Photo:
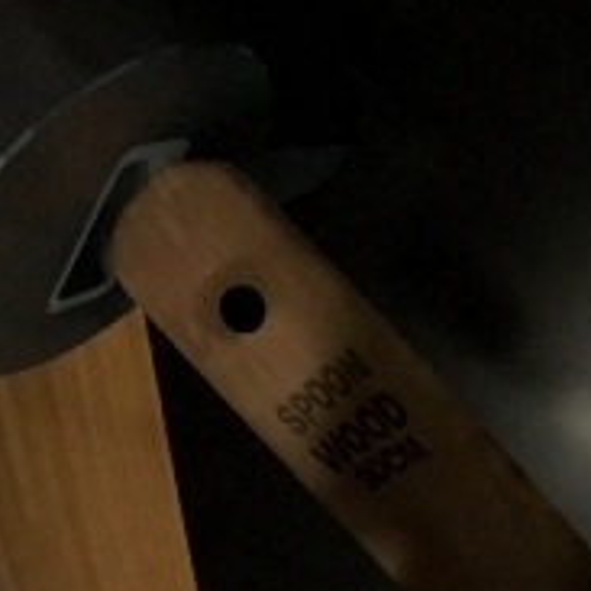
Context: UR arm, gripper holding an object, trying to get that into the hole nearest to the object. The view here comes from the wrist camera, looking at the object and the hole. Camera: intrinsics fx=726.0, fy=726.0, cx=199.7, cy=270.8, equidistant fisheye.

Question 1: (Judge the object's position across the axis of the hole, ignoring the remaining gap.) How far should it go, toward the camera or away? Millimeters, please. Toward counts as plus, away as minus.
-4.1 mm

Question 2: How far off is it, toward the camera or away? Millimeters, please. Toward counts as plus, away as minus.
+4.1 mm

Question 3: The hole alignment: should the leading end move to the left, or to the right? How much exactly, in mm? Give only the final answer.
left, 6.6 mm

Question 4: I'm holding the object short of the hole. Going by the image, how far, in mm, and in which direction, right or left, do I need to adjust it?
6.6 mm, left

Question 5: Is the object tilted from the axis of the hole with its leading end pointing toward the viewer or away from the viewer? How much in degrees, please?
toward, 5.8°

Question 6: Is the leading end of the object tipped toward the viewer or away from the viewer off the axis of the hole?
toward

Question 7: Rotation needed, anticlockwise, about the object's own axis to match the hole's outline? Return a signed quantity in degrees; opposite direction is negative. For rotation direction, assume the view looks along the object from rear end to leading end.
15.6

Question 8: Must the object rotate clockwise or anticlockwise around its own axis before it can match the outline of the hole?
anticlockwise

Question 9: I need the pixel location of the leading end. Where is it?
x=144, y=191

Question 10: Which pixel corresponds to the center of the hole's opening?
x=114, y=230

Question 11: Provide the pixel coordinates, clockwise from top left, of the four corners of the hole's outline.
x=123, y=162, x=182, y=151, x=108, y=284, x=52, y=304

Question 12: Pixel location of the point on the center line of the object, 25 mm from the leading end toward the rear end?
x=273, y=328

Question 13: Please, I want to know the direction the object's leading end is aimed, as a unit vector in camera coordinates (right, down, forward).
[-0.66, -0.72, 0.21]

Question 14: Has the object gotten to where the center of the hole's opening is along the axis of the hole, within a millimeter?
yes

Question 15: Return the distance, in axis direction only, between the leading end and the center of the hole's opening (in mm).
0.7 mm

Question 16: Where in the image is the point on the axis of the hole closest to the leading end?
x=117, y=233

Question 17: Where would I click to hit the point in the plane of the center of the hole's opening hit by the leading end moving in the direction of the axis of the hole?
x=141, y=188
